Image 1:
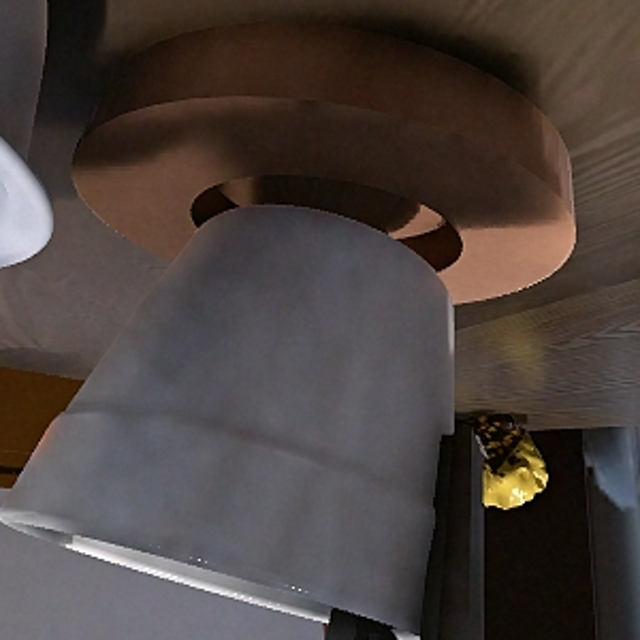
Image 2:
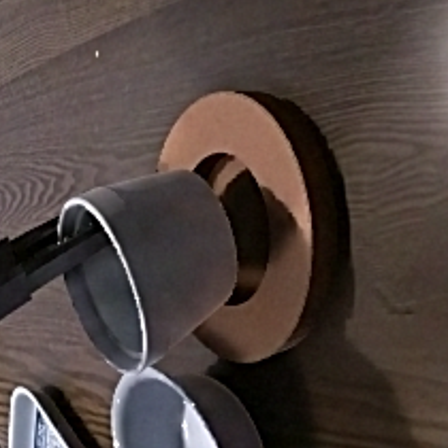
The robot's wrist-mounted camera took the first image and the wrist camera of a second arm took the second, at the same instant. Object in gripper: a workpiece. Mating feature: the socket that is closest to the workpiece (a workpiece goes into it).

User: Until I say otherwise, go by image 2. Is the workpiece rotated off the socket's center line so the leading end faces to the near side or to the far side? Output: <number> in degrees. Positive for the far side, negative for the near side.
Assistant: -6.8
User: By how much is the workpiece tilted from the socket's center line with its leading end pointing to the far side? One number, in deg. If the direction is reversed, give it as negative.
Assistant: -6.8
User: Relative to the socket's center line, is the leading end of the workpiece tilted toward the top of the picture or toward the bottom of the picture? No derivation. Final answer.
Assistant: up
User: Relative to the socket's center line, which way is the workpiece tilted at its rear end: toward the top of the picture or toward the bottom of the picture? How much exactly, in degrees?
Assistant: down, 10.6 deg
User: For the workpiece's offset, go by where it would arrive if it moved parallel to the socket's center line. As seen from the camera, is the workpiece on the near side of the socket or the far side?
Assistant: far
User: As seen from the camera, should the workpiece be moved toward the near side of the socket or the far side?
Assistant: near
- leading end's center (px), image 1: [323, 280]
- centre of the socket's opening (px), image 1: [328, 239]
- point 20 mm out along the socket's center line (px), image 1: [316, 309]
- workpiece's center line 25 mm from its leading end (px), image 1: [293, 372]
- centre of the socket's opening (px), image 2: [222, 230]
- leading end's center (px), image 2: [199, 236]
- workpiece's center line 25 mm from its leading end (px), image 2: [162, 255]
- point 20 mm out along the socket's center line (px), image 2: [194, 236]
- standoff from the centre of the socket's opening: 13 mm
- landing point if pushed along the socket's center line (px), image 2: [217, 232]
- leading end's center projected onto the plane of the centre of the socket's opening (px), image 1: [331, 234]
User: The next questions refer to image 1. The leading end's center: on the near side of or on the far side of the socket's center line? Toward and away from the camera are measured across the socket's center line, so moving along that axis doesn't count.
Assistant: near side
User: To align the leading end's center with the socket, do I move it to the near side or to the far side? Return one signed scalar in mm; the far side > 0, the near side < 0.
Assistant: 4
